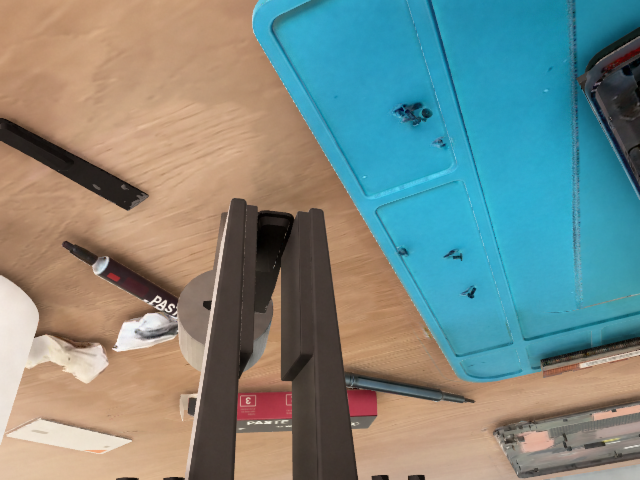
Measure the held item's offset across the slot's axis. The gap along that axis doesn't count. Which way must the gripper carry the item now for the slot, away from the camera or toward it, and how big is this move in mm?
Away from the camera, 10.4 mm.

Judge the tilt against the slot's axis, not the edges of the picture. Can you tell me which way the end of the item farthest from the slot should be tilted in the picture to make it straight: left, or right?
Left

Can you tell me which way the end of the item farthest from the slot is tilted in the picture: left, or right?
Right

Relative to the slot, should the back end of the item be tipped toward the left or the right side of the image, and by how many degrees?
Toward the left side, 5 degrees

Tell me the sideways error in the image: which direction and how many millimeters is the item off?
Right, 7.0 mm

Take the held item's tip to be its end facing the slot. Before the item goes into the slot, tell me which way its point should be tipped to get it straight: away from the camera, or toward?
Toward
